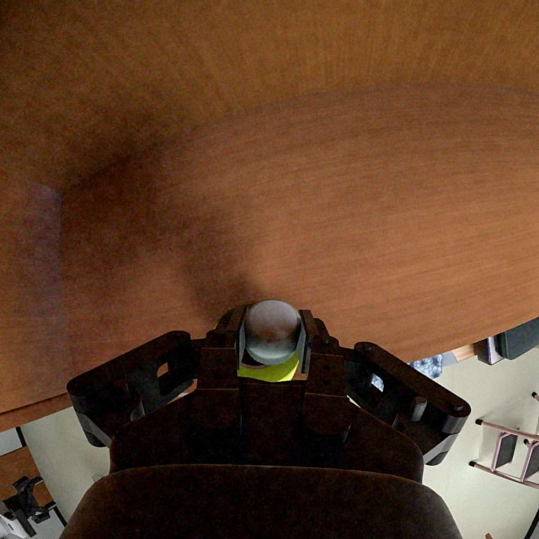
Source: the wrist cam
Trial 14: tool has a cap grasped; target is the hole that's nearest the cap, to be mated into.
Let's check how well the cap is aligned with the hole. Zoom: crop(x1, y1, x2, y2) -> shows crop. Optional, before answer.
crop(190, 240, 340, 390)
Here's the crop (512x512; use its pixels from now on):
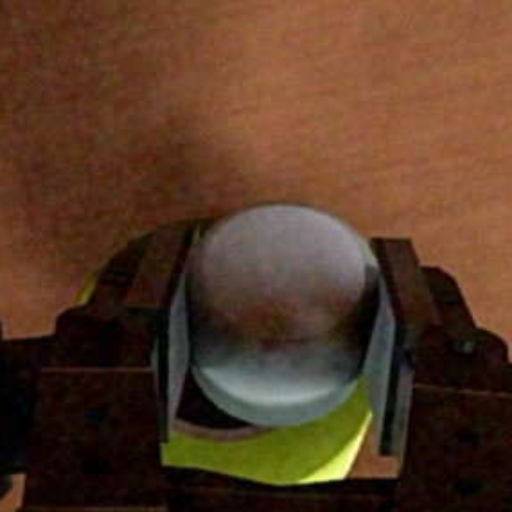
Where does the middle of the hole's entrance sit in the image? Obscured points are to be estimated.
(223, 347)
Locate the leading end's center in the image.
(277, 347)
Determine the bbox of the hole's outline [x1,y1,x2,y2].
[134, 271, 311, 429]
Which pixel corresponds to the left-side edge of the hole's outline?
(135, 341)
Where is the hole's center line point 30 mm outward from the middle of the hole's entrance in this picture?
(222, 263)
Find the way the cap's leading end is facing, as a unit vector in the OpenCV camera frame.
[-0.04, 0.71, 0.70]
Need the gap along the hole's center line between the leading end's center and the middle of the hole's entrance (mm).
3.7 mm
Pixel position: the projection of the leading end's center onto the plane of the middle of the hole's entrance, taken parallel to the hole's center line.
(276, 355)
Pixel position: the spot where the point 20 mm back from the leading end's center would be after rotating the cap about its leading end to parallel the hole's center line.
(283, 292)
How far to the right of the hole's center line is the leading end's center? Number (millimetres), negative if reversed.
+9.5
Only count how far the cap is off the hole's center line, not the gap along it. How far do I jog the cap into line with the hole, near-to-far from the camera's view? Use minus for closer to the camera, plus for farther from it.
+1.1 mm
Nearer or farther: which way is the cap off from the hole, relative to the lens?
Nearer
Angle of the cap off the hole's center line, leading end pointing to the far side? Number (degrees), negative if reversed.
-5
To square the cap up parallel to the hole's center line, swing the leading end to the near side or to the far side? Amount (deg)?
far side, 5°
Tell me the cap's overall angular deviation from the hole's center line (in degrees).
5°
